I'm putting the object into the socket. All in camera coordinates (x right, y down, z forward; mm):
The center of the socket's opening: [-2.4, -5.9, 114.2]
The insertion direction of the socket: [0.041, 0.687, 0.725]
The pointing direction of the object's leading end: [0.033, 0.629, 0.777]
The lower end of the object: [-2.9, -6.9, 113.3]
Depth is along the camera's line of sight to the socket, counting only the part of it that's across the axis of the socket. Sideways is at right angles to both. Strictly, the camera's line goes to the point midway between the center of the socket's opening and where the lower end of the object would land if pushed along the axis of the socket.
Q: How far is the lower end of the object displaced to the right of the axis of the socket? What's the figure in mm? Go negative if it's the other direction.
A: -0.5
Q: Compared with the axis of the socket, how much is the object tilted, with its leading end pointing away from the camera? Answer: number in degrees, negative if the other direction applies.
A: 4
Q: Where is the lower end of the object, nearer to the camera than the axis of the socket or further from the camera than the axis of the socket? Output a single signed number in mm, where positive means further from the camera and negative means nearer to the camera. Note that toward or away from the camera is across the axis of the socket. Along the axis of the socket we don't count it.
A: 0.1
